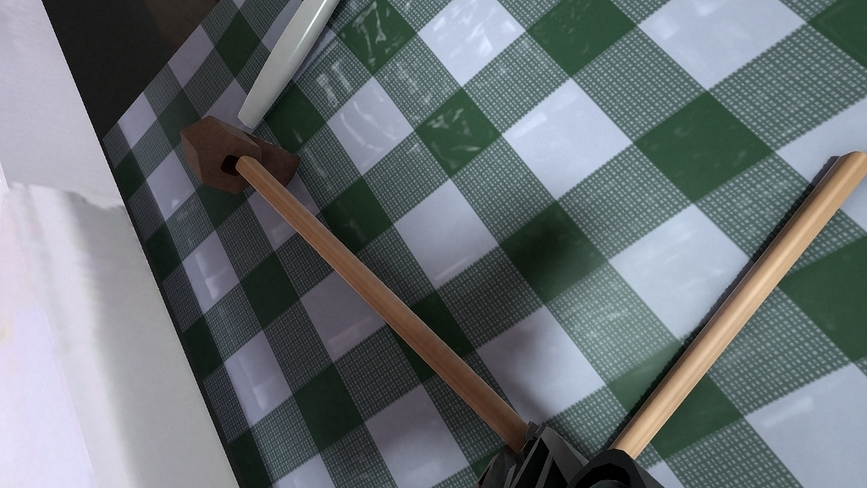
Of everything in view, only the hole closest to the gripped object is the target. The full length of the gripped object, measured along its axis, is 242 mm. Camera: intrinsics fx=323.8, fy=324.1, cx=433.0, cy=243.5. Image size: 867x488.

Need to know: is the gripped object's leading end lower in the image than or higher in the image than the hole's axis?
higher

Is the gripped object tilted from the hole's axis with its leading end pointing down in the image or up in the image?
up

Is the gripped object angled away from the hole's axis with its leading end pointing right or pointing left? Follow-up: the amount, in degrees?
left, 6°
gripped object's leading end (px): (244, 162)
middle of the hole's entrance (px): (233, 165)
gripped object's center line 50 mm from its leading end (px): (338, 256)
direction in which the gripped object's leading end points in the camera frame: [-0.73, -0.63, 0.28]
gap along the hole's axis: 3.7 mm
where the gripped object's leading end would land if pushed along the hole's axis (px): (240, 158)
